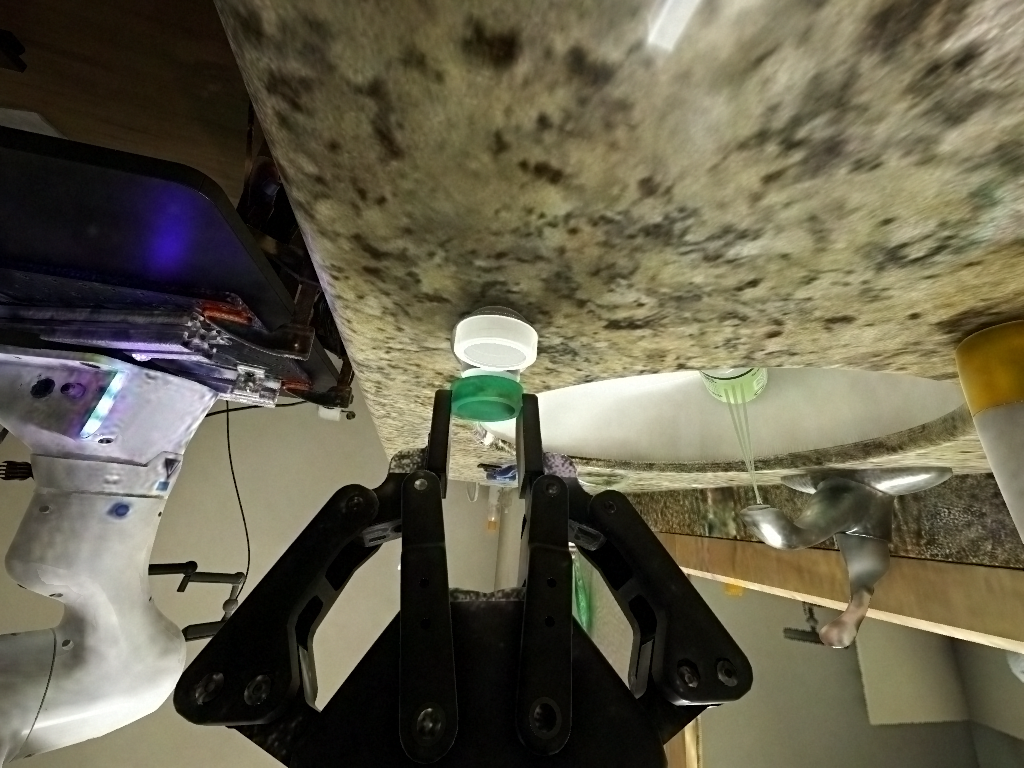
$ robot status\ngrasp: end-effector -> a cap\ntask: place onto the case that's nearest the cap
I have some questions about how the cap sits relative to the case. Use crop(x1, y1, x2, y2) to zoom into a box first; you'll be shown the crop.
crop(420, 300, 530, 410)
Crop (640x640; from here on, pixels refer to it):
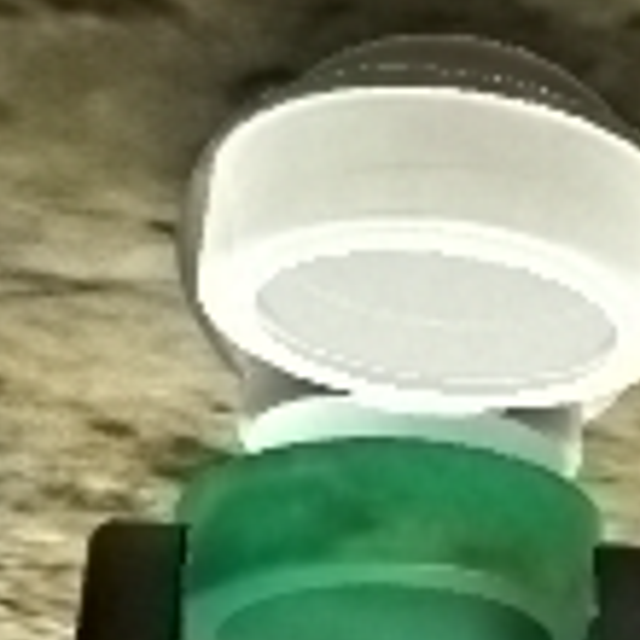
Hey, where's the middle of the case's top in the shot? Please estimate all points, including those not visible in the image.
(407, 452)
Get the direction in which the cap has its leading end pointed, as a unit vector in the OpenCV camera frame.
[0.00, -0.91, 0.40]
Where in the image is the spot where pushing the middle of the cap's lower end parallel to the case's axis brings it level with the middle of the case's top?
(403, 396)
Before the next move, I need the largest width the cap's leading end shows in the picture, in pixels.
431 px
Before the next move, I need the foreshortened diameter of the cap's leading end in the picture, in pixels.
168 px
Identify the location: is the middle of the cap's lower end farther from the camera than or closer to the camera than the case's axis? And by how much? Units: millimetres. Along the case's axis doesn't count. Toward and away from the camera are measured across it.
Closer, 12.4 mm
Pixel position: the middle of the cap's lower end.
(389, 525)
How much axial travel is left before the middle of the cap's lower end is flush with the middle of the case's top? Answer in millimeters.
9.9 mm
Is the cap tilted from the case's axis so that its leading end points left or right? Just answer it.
Left
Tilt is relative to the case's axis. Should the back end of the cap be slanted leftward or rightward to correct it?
It should be slanted leftward.
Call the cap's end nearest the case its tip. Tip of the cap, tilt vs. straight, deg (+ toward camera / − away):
-6°
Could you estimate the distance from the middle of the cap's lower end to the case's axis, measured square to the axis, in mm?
12.4 mm
